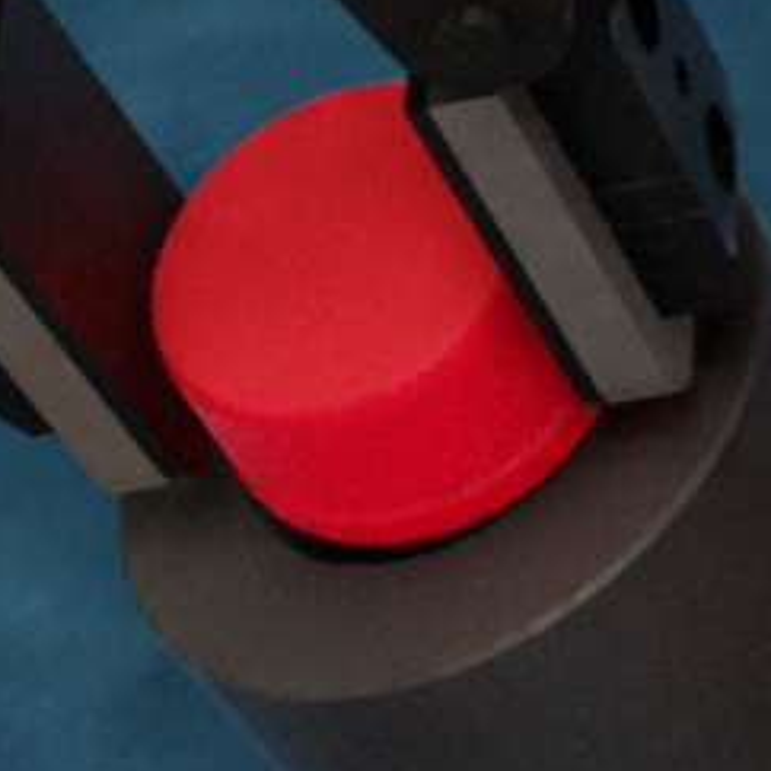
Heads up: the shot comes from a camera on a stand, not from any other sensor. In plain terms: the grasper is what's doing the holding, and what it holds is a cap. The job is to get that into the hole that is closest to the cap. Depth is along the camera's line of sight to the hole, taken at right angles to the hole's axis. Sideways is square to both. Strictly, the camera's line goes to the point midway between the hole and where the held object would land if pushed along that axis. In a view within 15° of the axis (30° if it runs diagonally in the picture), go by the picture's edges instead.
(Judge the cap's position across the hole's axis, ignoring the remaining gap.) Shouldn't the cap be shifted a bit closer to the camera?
No

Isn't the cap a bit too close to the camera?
Yes

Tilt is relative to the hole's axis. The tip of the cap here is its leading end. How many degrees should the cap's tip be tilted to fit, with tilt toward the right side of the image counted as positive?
2.8°

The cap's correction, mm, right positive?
-0.7 mm

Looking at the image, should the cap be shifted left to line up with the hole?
Yes

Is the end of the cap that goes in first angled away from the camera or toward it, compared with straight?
away

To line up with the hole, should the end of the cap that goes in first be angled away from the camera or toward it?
toward
